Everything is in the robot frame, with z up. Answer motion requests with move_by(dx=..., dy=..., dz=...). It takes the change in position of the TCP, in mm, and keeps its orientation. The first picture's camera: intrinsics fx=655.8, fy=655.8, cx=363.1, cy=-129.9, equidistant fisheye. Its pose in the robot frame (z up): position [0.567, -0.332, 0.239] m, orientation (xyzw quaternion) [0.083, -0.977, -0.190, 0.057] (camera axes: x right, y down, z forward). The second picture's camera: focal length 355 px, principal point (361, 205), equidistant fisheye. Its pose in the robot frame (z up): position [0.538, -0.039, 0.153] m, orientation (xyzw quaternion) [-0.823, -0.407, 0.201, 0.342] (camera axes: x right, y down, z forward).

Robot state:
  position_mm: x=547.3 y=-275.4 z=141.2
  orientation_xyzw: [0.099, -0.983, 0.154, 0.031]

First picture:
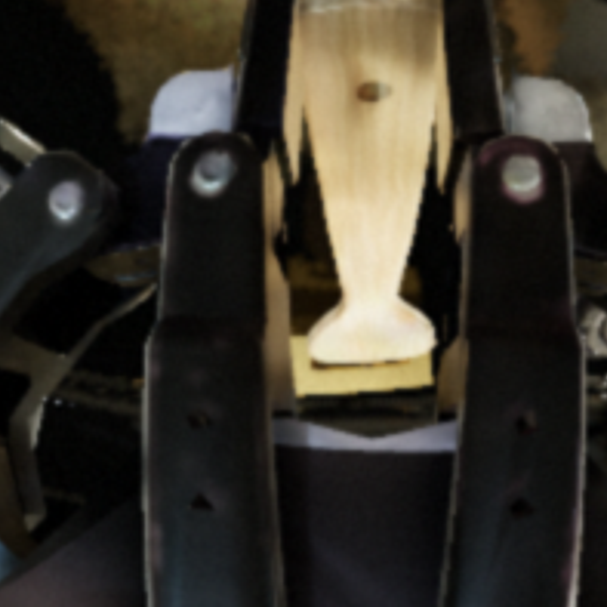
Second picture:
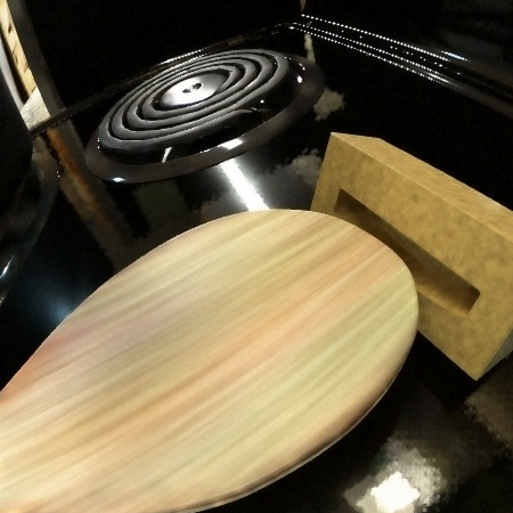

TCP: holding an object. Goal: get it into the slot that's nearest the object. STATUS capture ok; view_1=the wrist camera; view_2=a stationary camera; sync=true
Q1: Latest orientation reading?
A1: [0.099, -0.983, 0.154, 0.031]
